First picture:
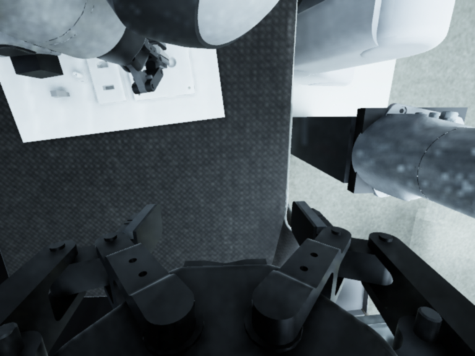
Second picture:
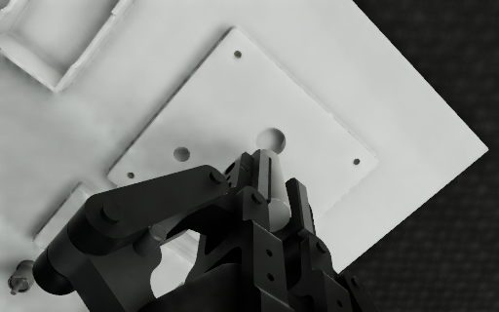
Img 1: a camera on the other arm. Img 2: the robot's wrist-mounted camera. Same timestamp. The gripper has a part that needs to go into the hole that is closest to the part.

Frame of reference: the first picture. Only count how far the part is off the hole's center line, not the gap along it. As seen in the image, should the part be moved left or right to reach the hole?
Right

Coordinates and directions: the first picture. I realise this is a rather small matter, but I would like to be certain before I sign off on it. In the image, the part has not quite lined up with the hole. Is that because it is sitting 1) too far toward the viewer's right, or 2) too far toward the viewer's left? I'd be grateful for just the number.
2

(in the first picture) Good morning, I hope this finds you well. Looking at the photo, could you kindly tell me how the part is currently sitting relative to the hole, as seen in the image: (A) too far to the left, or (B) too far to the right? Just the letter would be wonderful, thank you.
A
